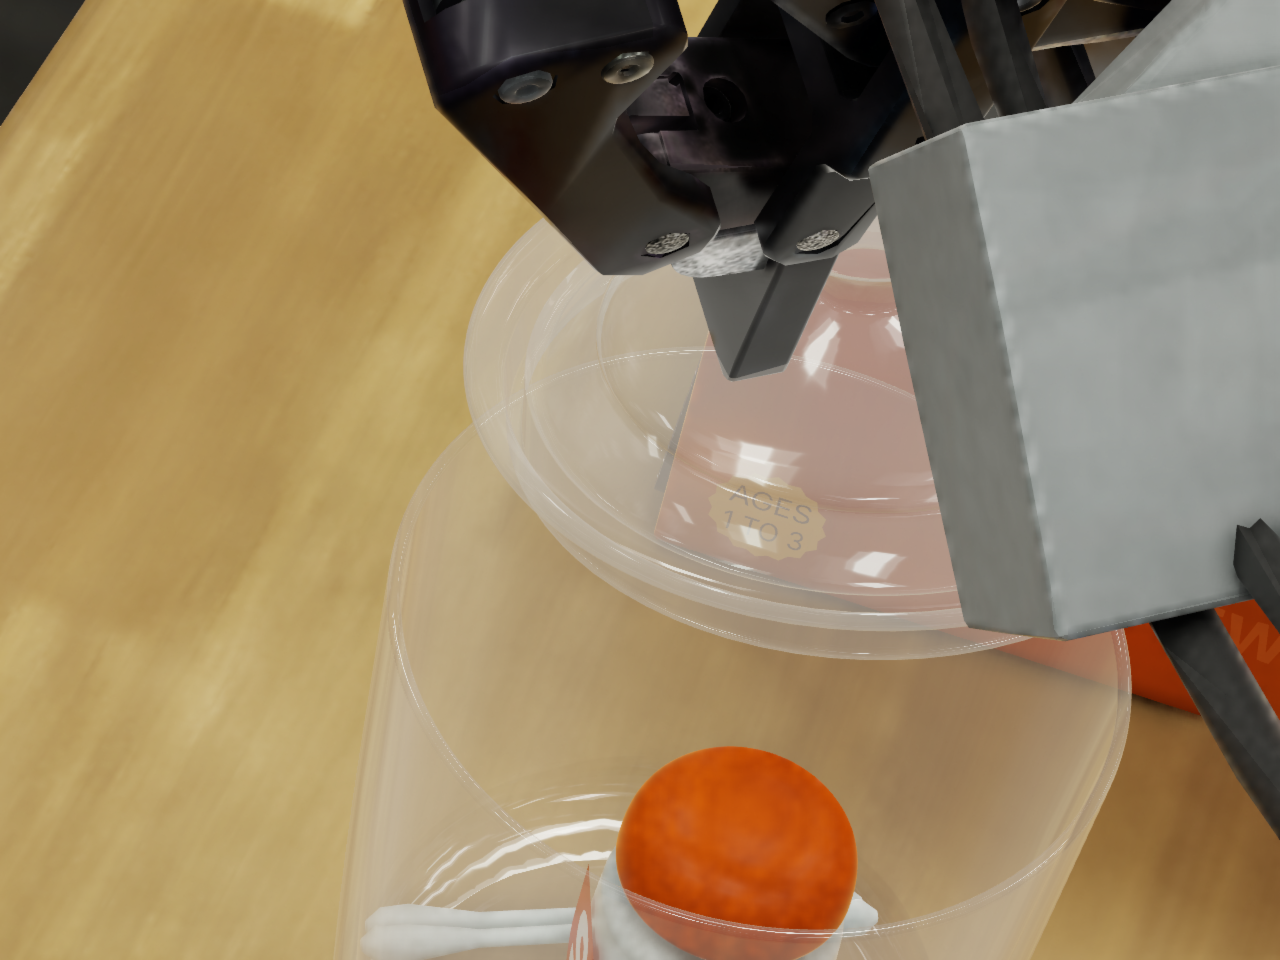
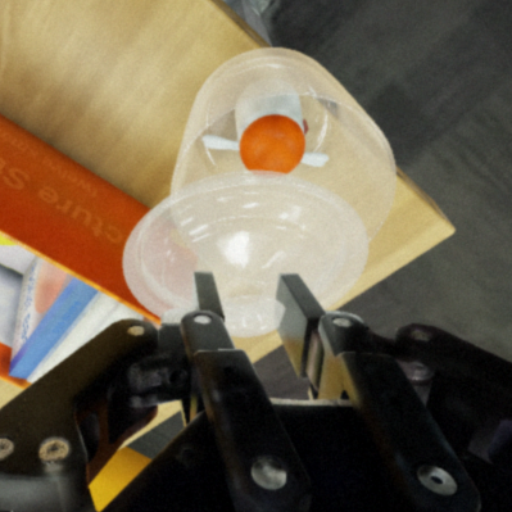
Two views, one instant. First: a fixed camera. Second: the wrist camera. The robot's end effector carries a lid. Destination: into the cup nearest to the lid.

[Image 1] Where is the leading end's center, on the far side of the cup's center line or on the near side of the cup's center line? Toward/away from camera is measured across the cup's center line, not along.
far side
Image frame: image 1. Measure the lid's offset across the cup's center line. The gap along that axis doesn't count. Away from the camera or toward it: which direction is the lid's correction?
Toward the camera.
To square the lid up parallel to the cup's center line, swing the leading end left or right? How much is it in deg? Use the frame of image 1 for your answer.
11 degrees left
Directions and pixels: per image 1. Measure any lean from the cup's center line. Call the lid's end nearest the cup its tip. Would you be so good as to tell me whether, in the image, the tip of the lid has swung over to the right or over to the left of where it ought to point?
It has swung 11° over to the right.
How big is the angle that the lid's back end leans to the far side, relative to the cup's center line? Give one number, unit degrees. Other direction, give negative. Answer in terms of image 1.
8
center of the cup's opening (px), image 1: [763, 627]
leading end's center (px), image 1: [858, 431]
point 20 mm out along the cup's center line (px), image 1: [796, 518]
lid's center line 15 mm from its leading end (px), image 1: [865, 330]
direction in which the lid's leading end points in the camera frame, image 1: [-0.02, 0.78, 0.63]
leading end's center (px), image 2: [239, 250]
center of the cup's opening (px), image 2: [278, 201]
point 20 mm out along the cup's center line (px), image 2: [283, 228]
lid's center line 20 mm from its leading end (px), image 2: [244, 289]
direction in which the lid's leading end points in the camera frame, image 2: [0.03, -0.75, 0.66]
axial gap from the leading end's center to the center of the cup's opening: 14.5 mm
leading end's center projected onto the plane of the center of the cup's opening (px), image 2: [238, 230]
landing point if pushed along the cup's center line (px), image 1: [834, 509]
